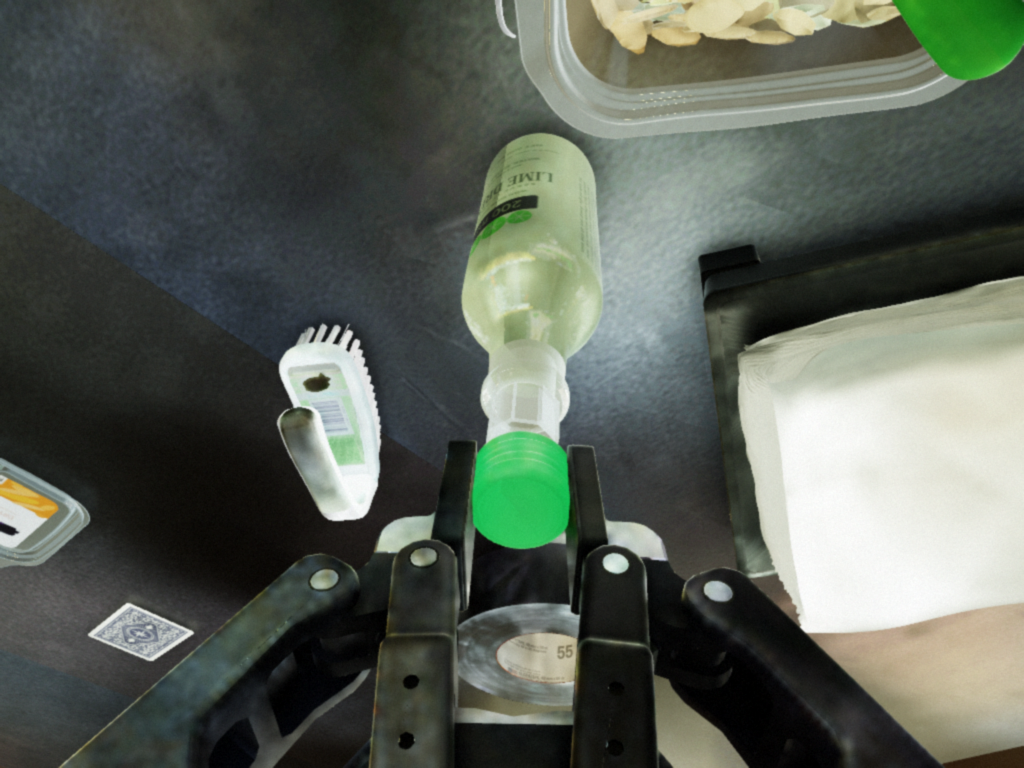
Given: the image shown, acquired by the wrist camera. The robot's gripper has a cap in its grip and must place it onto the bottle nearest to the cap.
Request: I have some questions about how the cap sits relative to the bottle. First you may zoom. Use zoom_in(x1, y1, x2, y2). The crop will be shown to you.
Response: zoom_in(420, 360, 630, 570)
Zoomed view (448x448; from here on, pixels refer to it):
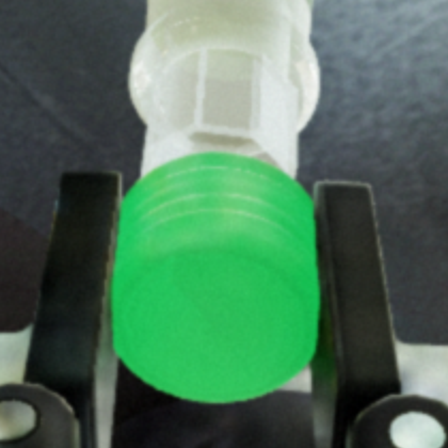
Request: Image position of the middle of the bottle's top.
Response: [216, 180]
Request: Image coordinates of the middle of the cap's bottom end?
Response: [218, 229]
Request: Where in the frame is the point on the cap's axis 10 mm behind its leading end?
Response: [215, 281]
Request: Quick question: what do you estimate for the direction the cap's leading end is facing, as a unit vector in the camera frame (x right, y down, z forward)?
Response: [0.05, -0.50, 0.86]
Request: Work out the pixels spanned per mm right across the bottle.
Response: 8.1
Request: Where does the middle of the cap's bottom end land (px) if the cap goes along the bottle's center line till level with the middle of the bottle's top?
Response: [220, 200]
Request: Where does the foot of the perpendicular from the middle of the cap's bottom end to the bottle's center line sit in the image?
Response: [214, 209]
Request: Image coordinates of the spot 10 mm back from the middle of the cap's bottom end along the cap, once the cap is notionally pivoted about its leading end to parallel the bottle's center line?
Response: [214, 293]
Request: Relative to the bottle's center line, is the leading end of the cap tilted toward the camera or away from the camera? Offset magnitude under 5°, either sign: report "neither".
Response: Away
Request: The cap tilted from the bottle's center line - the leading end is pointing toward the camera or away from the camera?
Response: Away
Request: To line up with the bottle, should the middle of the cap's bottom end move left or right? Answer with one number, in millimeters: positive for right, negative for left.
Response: -1
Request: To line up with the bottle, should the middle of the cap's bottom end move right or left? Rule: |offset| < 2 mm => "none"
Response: none
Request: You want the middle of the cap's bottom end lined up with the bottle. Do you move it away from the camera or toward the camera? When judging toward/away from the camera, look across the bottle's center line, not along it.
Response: Toward
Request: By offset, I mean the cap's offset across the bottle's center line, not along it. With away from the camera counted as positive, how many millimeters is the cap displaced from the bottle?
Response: 4 mm
